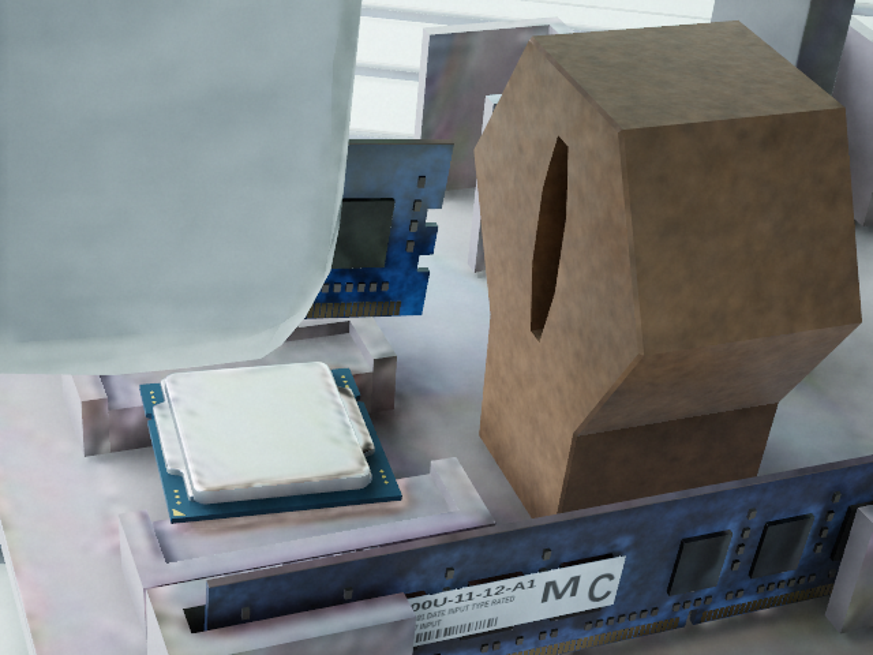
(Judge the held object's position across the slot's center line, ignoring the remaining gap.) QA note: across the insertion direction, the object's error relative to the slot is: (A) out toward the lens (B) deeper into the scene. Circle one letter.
A

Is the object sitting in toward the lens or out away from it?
in

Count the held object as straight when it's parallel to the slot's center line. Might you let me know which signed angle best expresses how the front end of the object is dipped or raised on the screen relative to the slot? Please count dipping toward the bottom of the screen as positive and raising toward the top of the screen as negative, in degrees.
+5.5°

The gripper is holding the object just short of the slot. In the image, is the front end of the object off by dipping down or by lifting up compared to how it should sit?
down

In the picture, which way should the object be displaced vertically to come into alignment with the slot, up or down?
Down
